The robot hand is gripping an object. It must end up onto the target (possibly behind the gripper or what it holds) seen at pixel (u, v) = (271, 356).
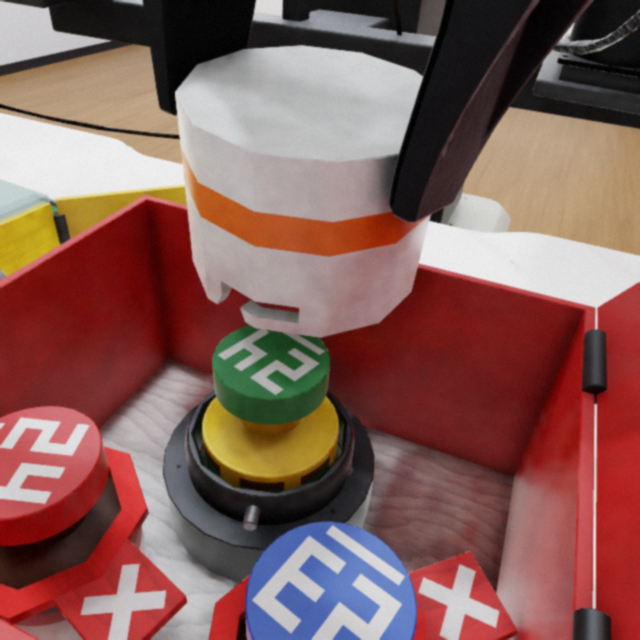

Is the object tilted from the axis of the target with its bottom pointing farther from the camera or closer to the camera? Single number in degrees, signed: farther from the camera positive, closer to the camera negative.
8
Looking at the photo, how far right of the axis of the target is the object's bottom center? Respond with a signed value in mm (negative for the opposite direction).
8.7
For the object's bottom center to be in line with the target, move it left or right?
left
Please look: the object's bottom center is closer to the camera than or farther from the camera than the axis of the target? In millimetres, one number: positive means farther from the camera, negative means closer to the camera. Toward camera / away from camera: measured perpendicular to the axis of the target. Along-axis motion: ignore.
21.1
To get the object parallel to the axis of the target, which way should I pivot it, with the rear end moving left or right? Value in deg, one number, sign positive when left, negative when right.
1
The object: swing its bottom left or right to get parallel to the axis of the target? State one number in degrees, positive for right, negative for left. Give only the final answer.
1
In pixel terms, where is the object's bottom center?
(305, 259)
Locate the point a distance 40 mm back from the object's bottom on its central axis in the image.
(315, 127)
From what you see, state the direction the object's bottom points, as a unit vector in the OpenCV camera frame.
[-0.07, 0.72, 0.69]
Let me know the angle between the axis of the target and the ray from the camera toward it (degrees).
50°
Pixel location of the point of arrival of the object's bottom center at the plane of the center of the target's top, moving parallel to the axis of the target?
(302, 313)
